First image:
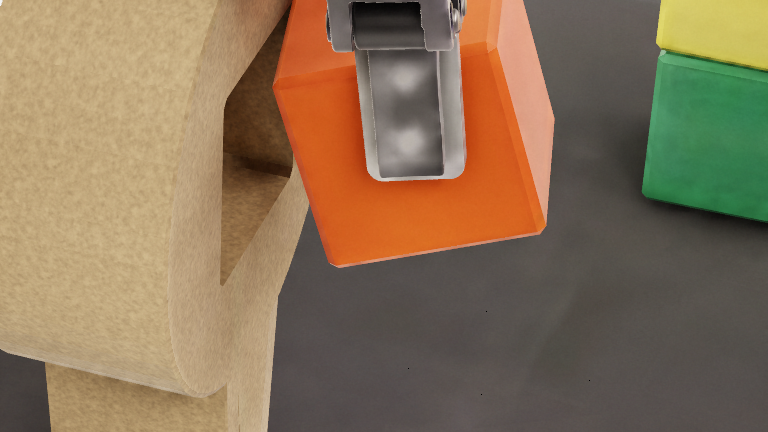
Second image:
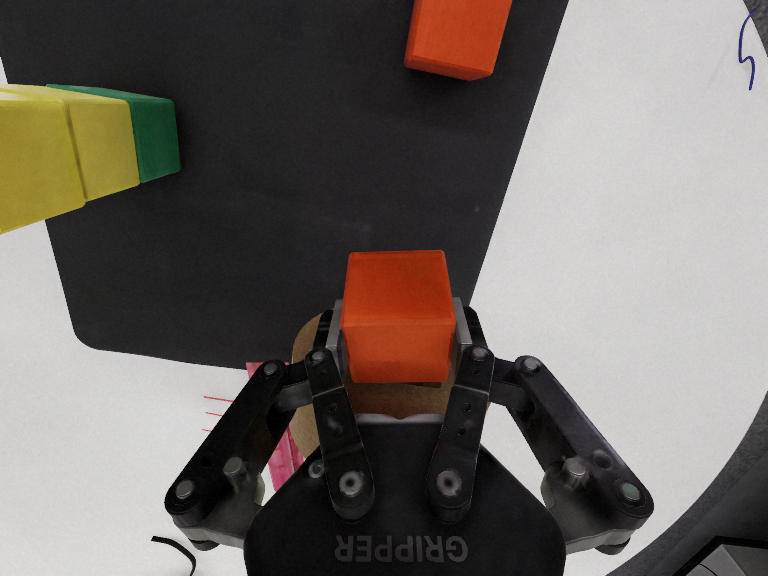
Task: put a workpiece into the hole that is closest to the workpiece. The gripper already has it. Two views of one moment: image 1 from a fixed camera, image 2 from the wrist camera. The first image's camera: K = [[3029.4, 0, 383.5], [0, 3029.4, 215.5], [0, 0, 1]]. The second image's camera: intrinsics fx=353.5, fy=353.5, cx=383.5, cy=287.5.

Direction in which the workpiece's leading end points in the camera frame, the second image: [0.05, 0.71, 0.70]

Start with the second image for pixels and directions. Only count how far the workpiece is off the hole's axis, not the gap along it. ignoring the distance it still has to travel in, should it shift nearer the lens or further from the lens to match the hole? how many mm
further from the lens, 7.4 mm
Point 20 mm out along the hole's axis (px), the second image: (401, 326)
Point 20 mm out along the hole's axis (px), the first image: (343, 158)
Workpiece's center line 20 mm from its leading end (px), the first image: (397, 107)
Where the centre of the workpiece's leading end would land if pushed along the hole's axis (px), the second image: (394, 361)

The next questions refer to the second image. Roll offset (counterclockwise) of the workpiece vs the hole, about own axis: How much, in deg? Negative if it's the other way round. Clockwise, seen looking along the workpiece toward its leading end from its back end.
0
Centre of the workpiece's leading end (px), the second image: (398, 345)
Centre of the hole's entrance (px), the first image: (259, 140)
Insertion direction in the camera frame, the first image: [-0.95, -0.21, 0.22]
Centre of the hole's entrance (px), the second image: (395, 353)
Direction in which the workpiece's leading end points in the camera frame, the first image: [-0.96, 0.17, 0.21]
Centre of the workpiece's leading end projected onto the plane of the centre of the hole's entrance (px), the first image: (261, 111)
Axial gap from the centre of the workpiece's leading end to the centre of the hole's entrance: 12.2 mm
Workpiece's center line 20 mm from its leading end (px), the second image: (398, 322)
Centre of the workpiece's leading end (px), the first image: (312, 122)

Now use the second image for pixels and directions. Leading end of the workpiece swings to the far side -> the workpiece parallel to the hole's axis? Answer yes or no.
No

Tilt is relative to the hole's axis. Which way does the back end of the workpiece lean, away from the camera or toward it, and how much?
Toward the camera, 20 degrees.

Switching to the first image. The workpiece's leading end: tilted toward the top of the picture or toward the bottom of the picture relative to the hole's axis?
Down

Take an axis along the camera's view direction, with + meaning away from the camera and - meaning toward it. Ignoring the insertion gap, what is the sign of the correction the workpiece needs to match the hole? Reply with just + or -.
+

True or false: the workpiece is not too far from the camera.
True
